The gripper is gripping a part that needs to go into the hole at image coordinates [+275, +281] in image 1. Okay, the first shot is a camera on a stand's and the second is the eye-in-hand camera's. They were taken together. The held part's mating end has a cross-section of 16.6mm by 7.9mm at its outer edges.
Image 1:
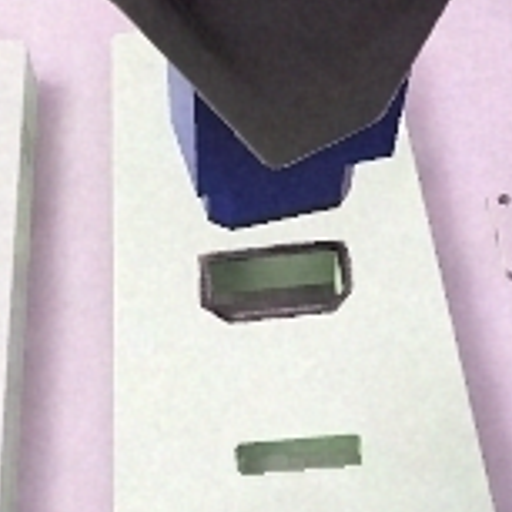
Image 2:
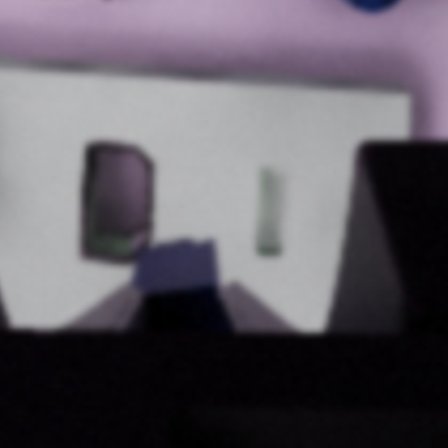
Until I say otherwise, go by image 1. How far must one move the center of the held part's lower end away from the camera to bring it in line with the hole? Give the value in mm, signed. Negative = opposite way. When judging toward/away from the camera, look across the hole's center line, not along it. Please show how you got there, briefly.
Image 1: leading end at (275, 193), hole at (275, 281)
Image 2: leading end at (186, 294), hole at (117, 203)
Let g be the gap along the axis, d the offset away from image 1's camera, and s the offset to the right in image 1
s ≈ 0.4 mm
In image 1 it looks 9.9 mm out along the axis: 0.61 g + 0.79 d = 9.9
In image 2 it looks 13.5 mm across the axis (right is positive): -1.0 d - 0.09 s = 13.5
Solving: g = 33.8 mm, d = -13.5 mm
Answer: +13.5
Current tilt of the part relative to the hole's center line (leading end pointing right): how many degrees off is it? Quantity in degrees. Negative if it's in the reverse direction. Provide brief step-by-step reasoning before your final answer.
Leading end at (275, 193)
10 mm back along its center line: (279, 127)
If it were straight, that would be at (272, 128)
The difference has a component of 7.0 px right
At about 9.62 px/mm, that's 7.0 / 9.62 = 0.7 mm
Its back end leans asin(0.7 / 10) = 4° that way, so its leading end points left
Answer: -4
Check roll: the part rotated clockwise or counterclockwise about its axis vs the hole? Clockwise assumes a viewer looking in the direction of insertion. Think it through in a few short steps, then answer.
Across its leading end, its midline runs from (204, 209) to (345, 178)
Matched to the hole, that would run from (202, 198) to (348, 189)
So it's rolled about 11° counterclockwise
Answer: Counterclockwise
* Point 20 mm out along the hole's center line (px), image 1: (271, 189)
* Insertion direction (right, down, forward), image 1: [0.13, 0.51, 0.85]
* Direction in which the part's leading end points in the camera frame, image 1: [0.06, 0.52, 0.85]
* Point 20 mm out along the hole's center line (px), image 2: (108, 248)
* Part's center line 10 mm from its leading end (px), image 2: (186, 320)
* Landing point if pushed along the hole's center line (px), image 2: (188, 210)
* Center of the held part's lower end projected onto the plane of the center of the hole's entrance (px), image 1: (281, 356)
